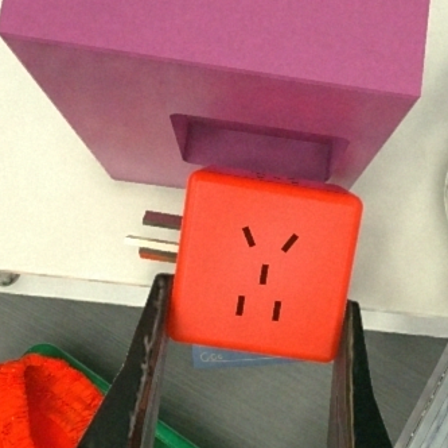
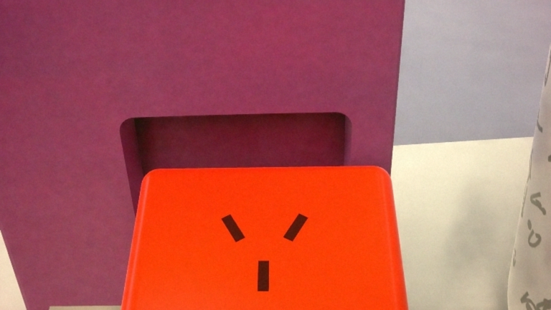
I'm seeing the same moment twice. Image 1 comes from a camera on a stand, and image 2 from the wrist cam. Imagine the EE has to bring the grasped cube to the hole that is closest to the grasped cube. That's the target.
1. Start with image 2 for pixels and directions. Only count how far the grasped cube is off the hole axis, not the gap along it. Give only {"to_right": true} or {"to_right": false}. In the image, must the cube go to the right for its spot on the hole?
{"to_right": false}

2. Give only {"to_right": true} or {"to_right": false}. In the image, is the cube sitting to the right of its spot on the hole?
{"to_right": true}

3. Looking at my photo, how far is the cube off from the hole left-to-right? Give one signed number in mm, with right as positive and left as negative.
+8.3 mm

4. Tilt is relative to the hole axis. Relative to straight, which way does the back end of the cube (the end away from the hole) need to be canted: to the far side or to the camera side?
Camera side
